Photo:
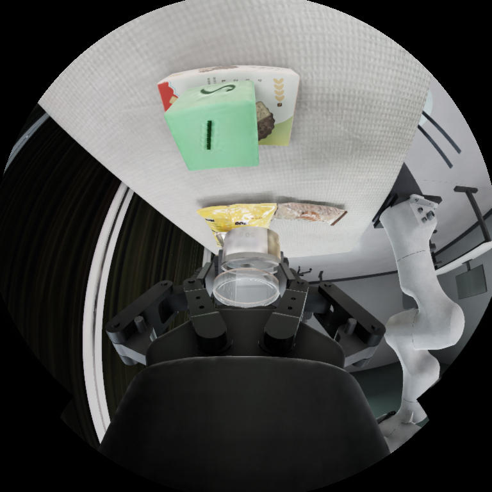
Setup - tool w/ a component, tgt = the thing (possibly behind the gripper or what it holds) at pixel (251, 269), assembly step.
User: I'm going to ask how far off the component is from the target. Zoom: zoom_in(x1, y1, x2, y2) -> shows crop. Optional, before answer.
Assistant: zoom_in(190, 240, 320, 370)
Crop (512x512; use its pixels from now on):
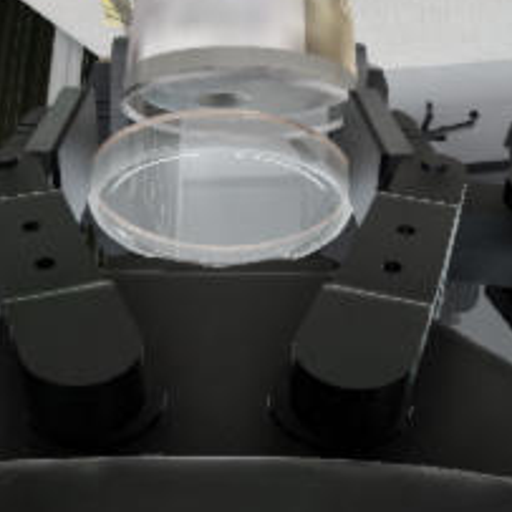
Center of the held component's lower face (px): (220, 188)
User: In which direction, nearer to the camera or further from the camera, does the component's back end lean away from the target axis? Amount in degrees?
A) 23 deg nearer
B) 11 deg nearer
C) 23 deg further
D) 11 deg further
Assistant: A
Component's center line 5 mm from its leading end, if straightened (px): (220, 209)
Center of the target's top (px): (240, 115)
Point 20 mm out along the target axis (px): (238, 196)
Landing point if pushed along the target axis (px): (222, 115)
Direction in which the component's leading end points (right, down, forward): [0.02, -0.70, 0.71]
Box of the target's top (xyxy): [120, 78, 360, 141]
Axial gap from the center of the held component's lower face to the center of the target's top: 18.3 mm
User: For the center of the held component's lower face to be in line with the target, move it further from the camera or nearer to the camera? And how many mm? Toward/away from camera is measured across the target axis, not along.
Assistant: Can't tell exactly from this view: somewhere between 6.0 mm nearer and 5.0 mm further. I'd look again from closer, or from another side.
